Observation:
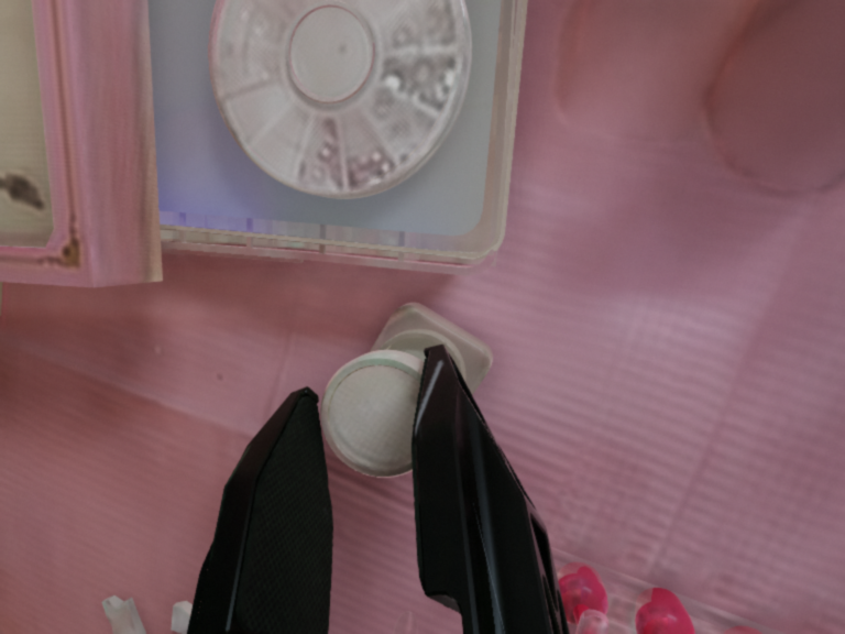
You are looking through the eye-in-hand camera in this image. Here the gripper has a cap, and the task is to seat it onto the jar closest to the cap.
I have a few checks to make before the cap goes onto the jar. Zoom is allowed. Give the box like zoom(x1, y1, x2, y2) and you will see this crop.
zoom(310, 310, 520, 520)
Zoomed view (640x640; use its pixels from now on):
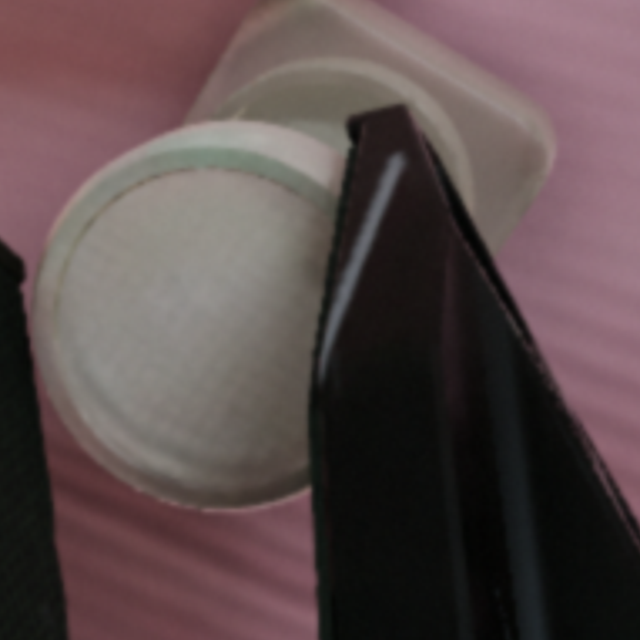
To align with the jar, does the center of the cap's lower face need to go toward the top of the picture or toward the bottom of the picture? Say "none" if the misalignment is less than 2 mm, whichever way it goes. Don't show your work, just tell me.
Up
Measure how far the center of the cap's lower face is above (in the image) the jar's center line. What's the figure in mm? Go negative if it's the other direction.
-5.5
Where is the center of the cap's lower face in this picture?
(235, 303)
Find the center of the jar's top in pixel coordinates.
(318, 208)
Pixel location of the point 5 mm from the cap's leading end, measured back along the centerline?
(217, 324)
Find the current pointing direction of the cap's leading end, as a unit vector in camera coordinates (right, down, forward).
[0.21, -0.13, 0.97]
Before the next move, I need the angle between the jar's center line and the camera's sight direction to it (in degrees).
21°
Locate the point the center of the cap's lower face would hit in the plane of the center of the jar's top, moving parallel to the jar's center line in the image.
(269, 266)
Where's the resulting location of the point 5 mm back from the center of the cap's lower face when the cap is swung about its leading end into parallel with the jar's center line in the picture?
(216, 325)
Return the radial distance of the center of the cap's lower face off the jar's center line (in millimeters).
7.1 mm
